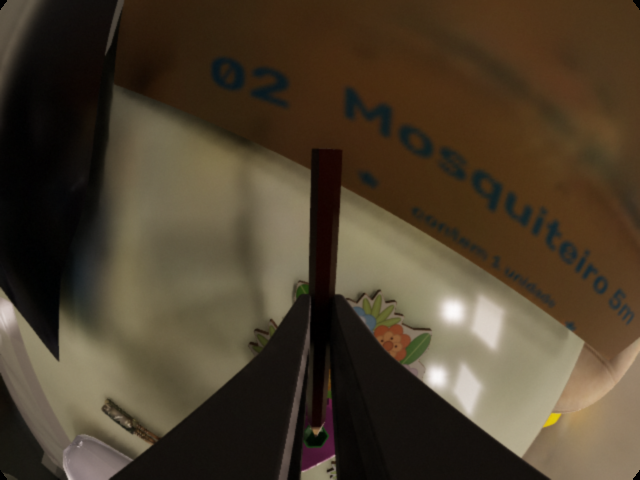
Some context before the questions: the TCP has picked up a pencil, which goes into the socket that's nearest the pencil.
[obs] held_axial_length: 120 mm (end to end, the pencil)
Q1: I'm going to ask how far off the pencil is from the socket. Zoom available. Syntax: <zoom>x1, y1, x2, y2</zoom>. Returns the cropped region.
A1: <zoom>270, 370, 370, 470</zoom>
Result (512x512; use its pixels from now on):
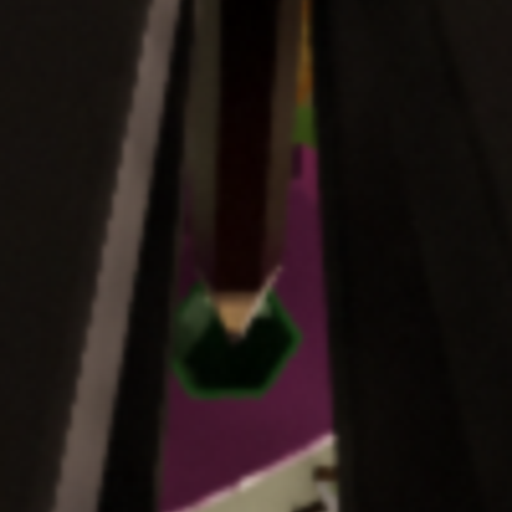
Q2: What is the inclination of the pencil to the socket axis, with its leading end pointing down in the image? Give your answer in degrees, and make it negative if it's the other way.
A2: 24
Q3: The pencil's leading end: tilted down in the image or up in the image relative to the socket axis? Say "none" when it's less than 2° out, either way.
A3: Down
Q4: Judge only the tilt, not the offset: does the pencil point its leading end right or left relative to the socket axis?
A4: Left
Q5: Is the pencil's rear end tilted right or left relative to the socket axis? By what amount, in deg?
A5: Right, 4°
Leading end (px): (233, 342)
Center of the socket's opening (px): (229, 339)
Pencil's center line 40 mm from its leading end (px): (245, 75)
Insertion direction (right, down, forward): [0.04, 0.73, 0.68]
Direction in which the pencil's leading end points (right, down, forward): [-0.03, 0.95, 0.32]
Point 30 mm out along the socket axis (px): (204, 300)
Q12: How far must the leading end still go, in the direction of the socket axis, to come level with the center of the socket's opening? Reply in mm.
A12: Hard to tell when looking along the axis: probably 0 to 3 mm. A look from the side would help.
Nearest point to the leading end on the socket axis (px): (228, 338)
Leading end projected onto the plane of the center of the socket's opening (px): (234, 343)
